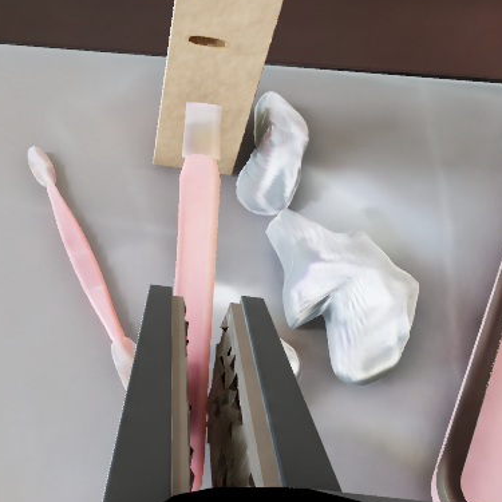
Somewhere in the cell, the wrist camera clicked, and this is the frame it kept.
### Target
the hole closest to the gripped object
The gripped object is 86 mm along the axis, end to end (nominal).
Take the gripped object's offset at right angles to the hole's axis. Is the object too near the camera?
No

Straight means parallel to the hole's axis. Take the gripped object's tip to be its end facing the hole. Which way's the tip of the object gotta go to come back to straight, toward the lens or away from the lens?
Away

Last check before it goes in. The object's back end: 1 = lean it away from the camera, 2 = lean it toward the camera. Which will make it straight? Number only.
2
